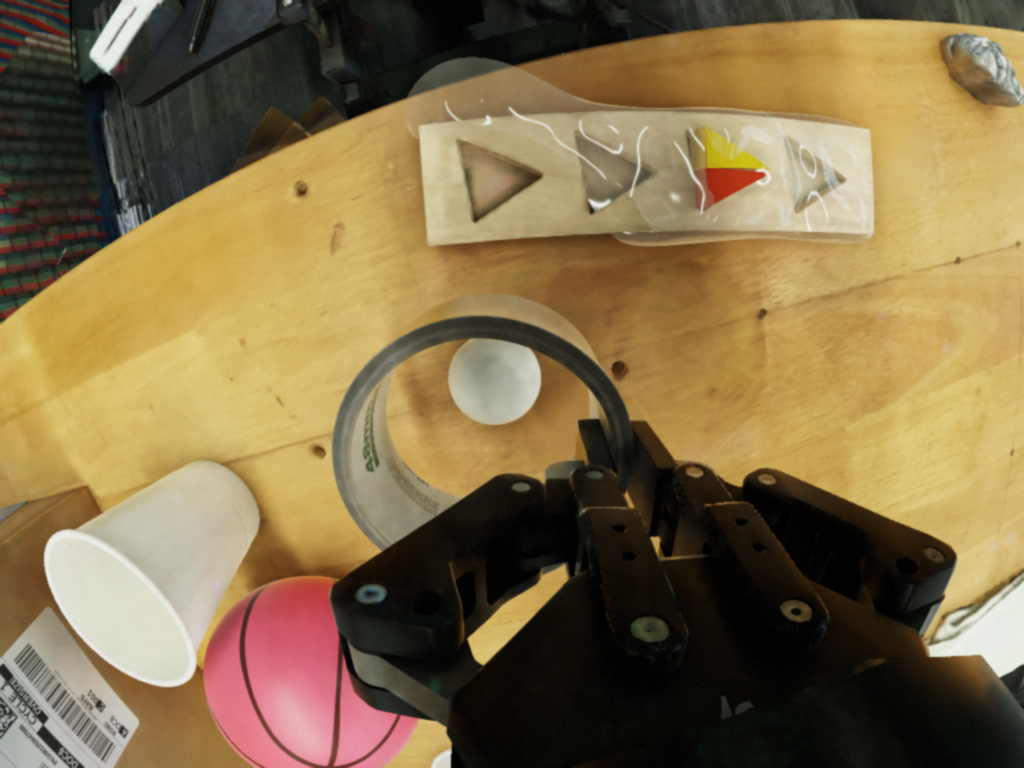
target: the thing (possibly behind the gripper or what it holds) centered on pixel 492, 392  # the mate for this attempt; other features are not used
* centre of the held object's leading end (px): (485, 410)
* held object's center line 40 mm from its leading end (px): (478, 453)
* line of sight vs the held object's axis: 20 degrees
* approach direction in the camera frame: [0.01, -0.29, 0.96]
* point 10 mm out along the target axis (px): (491, 400)
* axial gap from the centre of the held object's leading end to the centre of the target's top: 9 mm
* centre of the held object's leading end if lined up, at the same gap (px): (491, 399)
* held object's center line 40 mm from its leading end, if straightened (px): (477, 453)
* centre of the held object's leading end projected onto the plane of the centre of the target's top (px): (486, 402)
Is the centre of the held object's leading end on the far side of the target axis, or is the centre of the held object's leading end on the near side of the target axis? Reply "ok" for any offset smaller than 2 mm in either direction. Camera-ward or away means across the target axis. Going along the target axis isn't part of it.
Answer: far side
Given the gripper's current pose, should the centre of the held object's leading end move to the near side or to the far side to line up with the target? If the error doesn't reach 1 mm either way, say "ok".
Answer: near side
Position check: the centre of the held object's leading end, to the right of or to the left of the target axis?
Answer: left
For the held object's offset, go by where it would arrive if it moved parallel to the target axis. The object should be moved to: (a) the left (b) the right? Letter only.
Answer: b
